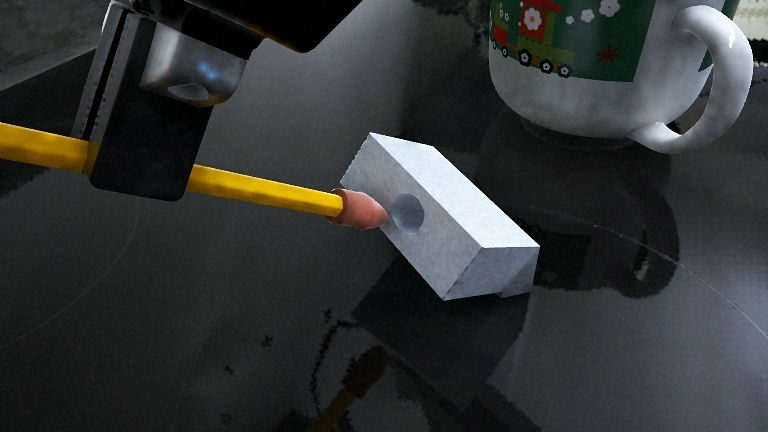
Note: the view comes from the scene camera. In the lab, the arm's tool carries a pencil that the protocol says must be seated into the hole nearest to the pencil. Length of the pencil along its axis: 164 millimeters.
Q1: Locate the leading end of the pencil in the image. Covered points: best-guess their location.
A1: (381, 214)
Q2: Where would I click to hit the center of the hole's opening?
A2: (407, 212)
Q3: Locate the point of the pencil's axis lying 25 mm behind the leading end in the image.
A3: (329, 204)
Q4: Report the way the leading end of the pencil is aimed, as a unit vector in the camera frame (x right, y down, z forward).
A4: [0.66, 0.13, 0.74]
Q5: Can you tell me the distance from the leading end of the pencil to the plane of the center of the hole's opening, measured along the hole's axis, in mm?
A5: 1
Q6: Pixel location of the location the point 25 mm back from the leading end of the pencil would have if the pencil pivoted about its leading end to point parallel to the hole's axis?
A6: (330, 211)
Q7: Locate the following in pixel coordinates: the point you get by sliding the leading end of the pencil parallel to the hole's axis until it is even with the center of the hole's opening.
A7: (383, 214)
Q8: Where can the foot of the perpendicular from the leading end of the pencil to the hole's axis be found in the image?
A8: (404, 212)
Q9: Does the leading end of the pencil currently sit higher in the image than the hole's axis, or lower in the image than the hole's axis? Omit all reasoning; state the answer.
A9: Lower
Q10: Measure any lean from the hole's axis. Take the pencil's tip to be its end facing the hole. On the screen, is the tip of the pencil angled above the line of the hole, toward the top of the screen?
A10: No
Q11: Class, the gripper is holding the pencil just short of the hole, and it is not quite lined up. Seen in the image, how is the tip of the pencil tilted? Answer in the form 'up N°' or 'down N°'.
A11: down 5°
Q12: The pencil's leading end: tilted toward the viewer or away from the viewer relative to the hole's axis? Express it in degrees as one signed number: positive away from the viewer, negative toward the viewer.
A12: -2
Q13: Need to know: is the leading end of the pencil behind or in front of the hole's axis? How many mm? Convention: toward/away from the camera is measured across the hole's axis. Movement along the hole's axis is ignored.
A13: 11 mm behind
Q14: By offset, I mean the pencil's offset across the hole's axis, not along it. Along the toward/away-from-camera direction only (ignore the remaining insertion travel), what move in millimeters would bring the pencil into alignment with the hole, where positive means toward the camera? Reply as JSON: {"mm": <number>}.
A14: {"mm": 11}
